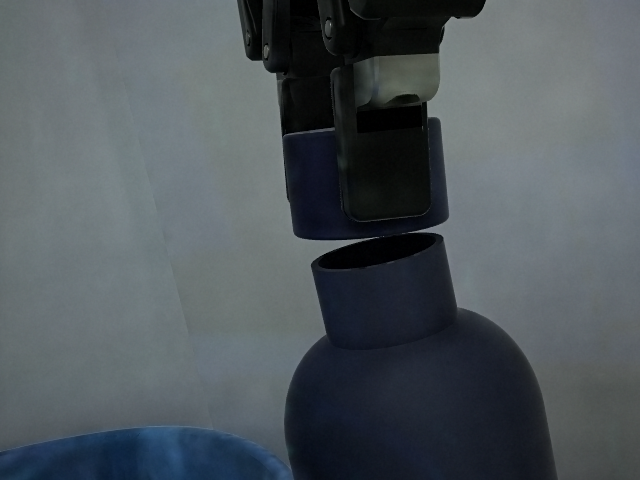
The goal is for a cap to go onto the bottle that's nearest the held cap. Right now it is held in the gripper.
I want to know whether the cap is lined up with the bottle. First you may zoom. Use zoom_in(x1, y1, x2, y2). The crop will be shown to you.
zoom_in(240, 100, 480, 340)
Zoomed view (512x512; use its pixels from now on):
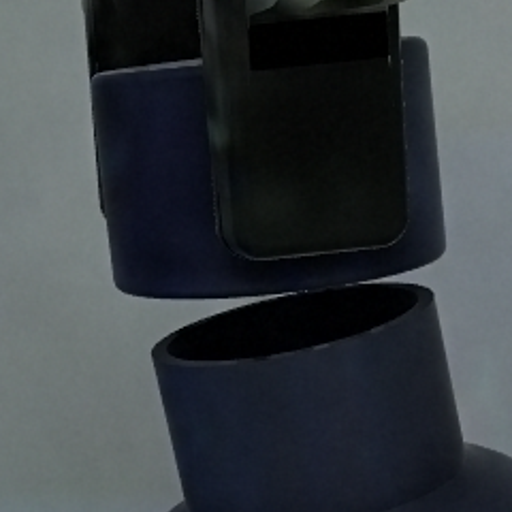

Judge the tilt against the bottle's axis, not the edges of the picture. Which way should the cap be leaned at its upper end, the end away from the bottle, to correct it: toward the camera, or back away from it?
Toward the camera

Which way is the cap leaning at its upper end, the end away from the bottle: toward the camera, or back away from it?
Back away from it

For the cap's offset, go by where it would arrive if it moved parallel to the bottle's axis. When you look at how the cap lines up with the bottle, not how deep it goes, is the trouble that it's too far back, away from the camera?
Yes

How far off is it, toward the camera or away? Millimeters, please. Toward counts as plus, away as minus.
-2.9 mm

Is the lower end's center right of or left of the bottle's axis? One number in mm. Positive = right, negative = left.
-0.1

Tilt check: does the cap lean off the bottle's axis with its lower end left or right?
Left

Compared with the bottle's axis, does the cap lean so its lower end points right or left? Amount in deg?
Left, 6 deg
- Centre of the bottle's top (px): [291, 322]
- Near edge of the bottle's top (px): [298, 353]
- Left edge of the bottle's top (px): [149, 352]
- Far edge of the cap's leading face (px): [274, 250]
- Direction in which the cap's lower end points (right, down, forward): [0.12, 0.98, 0.15]
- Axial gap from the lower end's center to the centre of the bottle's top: 6.2 mm
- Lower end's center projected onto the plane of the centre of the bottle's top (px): [289, 317]
